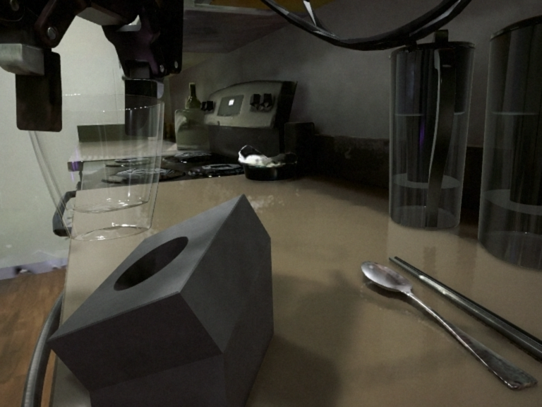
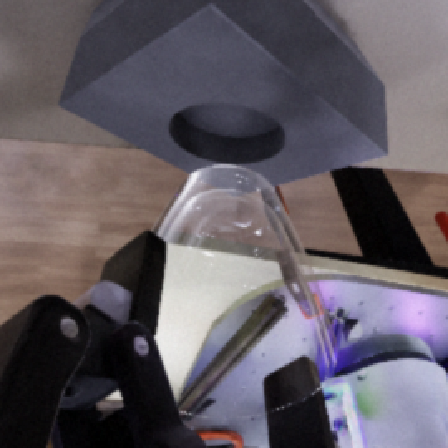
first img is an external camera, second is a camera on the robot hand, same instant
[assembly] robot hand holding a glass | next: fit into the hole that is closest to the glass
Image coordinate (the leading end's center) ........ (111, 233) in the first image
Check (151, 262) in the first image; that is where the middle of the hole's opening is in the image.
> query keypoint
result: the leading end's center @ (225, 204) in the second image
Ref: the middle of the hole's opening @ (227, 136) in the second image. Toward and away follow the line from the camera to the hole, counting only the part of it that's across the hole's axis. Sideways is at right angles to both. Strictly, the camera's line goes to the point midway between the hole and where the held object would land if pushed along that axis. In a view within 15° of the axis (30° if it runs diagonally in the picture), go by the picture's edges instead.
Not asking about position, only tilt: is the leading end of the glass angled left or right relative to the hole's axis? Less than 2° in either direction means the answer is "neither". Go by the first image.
Left
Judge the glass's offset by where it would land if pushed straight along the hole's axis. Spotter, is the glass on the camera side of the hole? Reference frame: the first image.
Yes
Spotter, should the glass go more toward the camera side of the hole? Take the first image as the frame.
No
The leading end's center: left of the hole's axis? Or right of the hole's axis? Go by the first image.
Left
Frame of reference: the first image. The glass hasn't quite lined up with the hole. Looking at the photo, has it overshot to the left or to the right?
It has overshot to the left.
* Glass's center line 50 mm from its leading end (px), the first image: (102, 149)
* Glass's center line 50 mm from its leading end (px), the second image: (222, 294)
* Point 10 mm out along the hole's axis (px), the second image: (224, 155)
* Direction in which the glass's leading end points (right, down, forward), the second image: [0.01, -0.59, 0.81]
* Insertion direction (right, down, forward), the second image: [0.10, -0.89, 0.45]
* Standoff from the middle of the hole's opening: 29.5 mm
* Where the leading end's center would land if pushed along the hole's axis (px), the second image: (232, 147)
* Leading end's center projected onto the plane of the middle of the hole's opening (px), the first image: (139, 271)
